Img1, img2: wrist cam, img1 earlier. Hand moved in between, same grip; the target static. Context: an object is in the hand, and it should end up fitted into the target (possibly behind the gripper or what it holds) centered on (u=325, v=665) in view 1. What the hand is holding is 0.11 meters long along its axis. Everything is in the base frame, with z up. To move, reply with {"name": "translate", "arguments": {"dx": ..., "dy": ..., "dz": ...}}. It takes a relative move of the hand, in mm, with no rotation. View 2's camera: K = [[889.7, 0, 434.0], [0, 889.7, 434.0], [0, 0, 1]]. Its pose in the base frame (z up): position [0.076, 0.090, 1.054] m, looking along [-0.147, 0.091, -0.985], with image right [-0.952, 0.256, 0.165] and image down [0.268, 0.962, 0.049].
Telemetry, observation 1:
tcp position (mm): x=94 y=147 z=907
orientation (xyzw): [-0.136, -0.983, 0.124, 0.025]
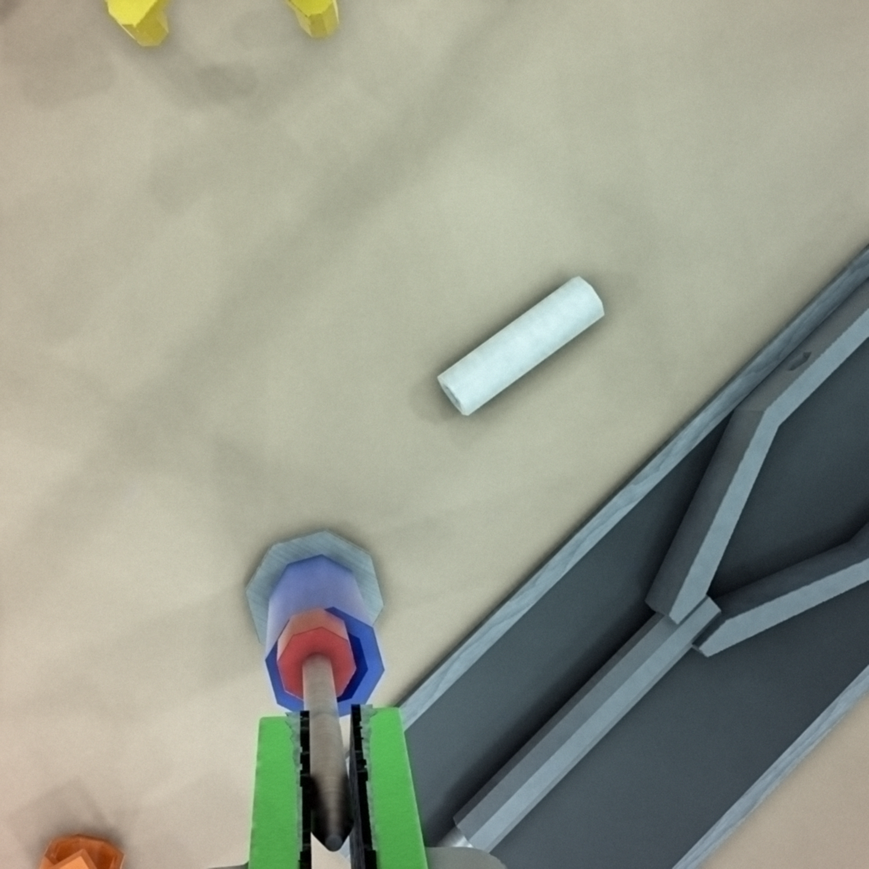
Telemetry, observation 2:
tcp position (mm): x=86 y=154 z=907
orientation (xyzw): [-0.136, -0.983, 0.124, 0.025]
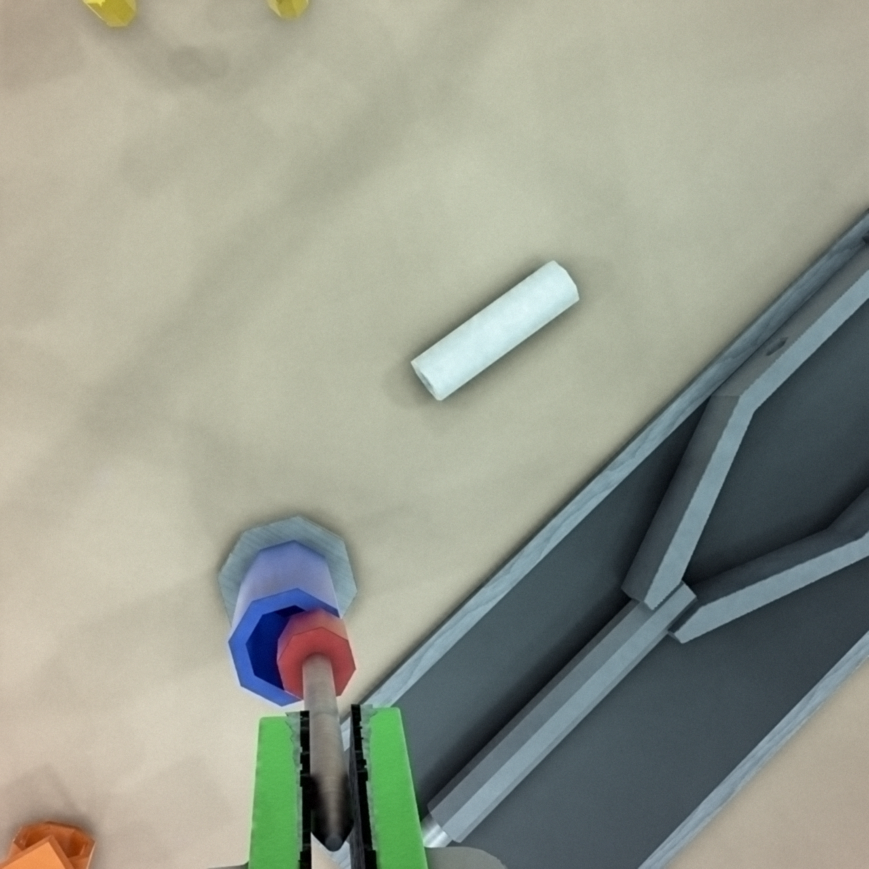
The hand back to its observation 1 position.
{"name": "translate", "arguments": {"dx": 8, "dy": -7, "dz": 0}}
